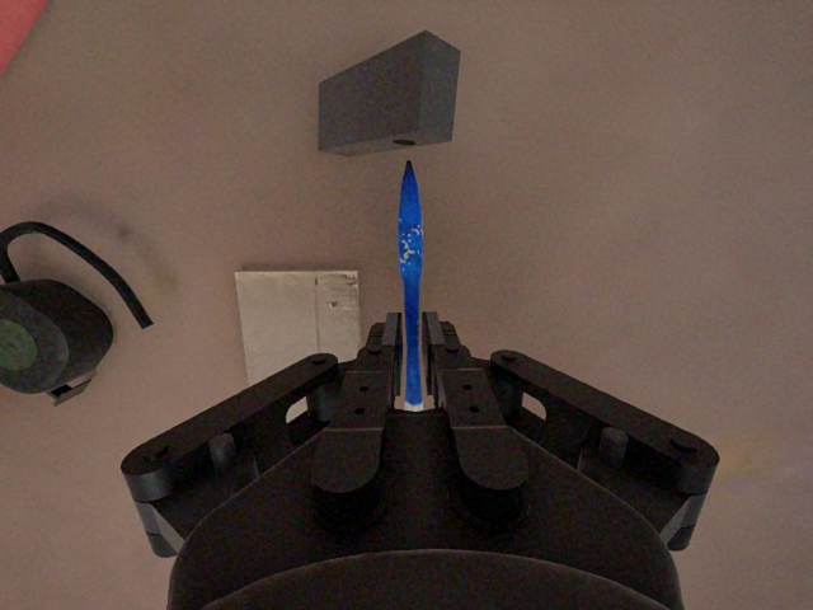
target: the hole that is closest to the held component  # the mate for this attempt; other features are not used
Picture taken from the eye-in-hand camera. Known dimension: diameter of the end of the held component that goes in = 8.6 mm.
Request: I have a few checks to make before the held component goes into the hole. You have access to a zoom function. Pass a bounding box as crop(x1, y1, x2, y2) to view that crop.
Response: crop(350, 110, 490, 250)
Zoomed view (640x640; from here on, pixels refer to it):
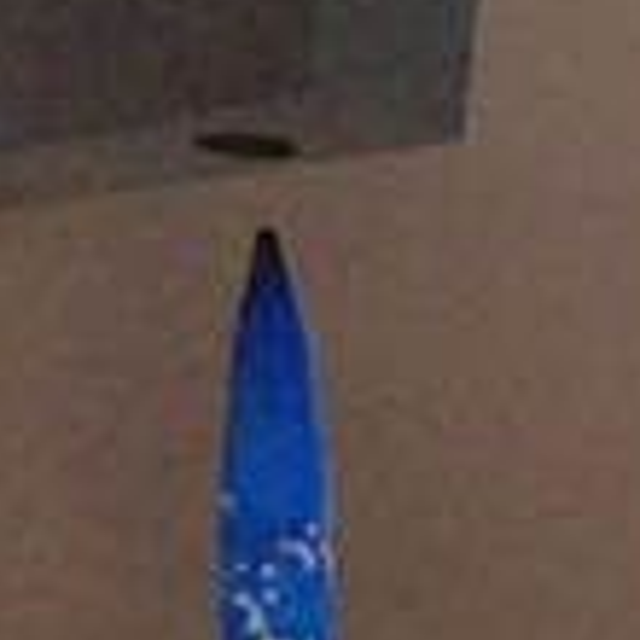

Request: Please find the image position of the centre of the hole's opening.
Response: [246, 145]

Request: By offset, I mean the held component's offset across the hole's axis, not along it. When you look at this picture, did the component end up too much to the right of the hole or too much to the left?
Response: right

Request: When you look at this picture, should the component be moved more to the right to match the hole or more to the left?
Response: left

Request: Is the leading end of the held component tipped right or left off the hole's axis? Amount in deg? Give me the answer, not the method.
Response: 5° left

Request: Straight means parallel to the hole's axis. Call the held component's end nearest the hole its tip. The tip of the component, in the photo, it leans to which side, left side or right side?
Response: left

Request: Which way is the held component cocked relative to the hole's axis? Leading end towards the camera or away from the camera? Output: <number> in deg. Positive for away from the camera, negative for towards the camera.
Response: -1

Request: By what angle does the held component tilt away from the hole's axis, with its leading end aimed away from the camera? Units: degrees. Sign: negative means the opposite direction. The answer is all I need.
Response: -1

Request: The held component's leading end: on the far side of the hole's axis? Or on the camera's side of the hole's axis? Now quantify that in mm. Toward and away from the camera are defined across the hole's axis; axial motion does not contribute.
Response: Can't tell exactly from this view: probably between 12 mm to the camera's side and 2 mm to the camera's side. I'd look again from closer, or from another side.

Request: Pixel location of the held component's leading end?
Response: [266, 227]

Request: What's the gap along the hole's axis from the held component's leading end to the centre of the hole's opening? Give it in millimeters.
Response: 7 mm

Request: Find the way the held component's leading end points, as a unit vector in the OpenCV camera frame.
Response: [-0.02, -0.97, -0.25]

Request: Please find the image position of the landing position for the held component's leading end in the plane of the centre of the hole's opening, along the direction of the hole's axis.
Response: [272, 138]
